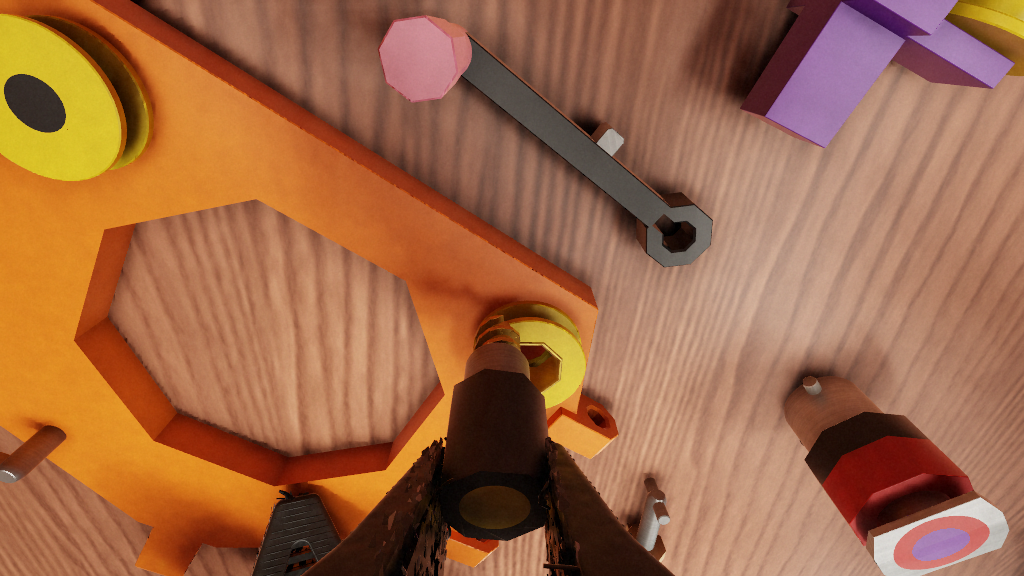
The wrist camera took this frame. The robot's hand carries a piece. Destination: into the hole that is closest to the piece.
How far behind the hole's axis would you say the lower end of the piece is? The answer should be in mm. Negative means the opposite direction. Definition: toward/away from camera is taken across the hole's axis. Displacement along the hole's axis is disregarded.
-14.8
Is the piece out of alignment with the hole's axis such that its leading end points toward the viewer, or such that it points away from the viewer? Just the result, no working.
toward
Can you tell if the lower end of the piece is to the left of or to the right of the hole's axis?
left
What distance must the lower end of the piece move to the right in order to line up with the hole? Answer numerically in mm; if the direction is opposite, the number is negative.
8.4
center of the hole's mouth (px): (528, 370)
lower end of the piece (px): (498, 330)
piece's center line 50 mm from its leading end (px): (495, 490)
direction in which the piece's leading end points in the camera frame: [-0.01, -0.52, 0.85]
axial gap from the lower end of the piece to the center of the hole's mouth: 0.7 mm
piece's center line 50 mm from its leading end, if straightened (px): (494, 482)
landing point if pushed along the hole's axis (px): (498, 329)
